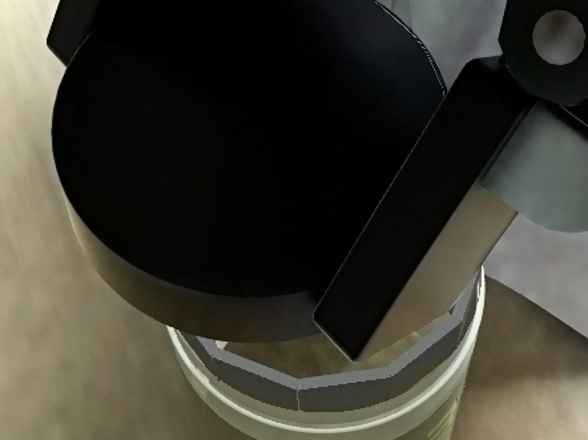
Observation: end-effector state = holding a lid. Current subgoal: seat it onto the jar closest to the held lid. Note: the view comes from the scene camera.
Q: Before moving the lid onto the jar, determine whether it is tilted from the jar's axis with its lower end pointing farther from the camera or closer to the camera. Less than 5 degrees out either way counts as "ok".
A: ok
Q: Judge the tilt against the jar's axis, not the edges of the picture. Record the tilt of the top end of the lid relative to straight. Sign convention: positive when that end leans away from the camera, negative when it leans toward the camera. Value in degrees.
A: -2°
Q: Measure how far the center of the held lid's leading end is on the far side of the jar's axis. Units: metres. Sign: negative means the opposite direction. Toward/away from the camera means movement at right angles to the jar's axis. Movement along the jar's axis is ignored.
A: 0.007
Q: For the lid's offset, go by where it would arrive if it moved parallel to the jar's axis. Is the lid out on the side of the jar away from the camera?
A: Yes
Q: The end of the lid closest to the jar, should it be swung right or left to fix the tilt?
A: It should be swung right.
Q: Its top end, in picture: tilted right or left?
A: right
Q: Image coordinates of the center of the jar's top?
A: (317, 230)
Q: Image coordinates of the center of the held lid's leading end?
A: (253, 165)
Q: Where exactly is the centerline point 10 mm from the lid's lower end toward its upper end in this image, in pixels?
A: (251, 123)
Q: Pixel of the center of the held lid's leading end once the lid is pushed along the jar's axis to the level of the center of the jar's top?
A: (257, 190)
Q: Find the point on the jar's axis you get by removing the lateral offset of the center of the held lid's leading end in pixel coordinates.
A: (316, 205)
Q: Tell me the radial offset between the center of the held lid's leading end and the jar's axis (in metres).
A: 0.011 m
